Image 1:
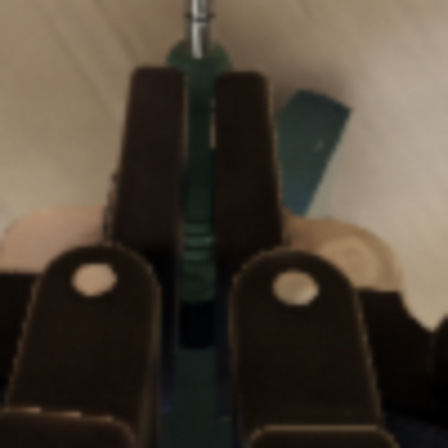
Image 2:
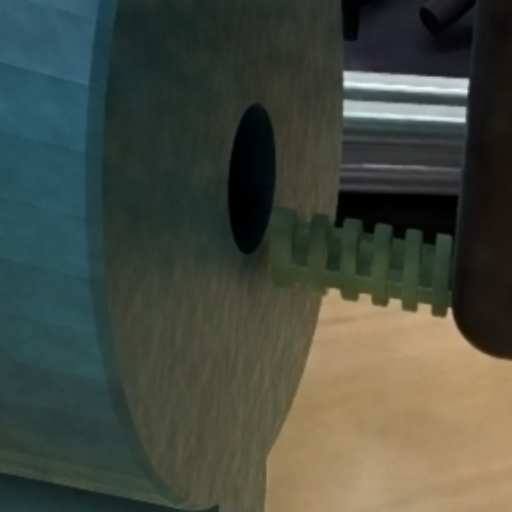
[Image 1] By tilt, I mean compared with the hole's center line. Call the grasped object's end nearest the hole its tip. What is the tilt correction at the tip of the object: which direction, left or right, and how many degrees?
Left, 9°
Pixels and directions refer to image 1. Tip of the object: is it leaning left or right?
Right.
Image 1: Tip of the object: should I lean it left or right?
Left.
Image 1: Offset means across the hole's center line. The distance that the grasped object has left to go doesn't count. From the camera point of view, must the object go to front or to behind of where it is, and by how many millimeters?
To front, 4.7 mm
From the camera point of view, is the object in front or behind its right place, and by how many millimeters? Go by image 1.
Behind, 4.7 mm
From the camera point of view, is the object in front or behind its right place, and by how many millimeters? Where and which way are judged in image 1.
Behind, 4.7 mm
